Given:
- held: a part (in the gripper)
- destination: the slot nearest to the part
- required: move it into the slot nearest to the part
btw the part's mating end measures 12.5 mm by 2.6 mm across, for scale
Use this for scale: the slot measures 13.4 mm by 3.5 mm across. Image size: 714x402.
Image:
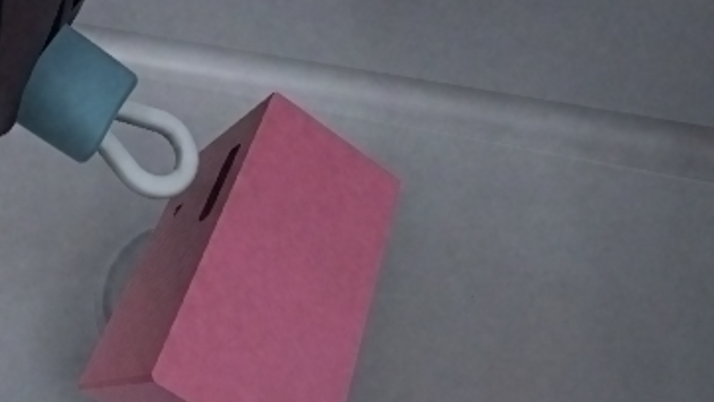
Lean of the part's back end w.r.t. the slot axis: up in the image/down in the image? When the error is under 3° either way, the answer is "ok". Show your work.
Leading end at (193, 178)
10 mm back along its center line: (130, 136)
If it were straight, that would be at (129, 136)
The difference has a component of 0.4 px up in the image
At about 7.83 px/mm, that's 0.4 / 7.83 = 0.1 mm
Its back end leans asin(0.1 / 10) = 1° that way, so its leading end points down in the image
Answer: ok

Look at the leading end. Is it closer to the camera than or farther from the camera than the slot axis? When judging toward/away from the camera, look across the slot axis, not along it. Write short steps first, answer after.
Leading end at (193, 178), slot at (219, 181)
Gap along the axis ≈ 4.2 mm
Pushed straight in, it lands at (218, 196)
Its miss has a component of 7.3 px closer to the camera
Scale that way ≈ 2.04 px/mm
Offset = 7.3 / 2.04 = 3.6 mm
Answer: closer

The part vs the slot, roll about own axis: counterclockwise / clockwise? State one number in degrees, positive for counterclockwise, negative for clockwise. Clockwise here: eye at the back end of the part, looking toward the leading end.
1

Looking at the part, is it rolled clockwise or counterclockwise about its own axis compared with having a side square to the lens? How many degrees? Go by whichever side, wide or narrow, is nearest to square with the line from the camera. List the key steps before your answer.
Across its leading end, its midline runs from (181, 203) to (204, 155)
Square to the camera, that would run from (175, 204) to (210, 153)
So it's rolled about 33° counterclockwise
Answer: counterclockwise, 33°

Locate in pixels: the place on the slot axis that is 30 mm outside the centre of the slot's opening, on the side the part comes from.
(34, 55)

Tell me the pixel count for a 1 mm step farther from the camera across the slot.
2.0
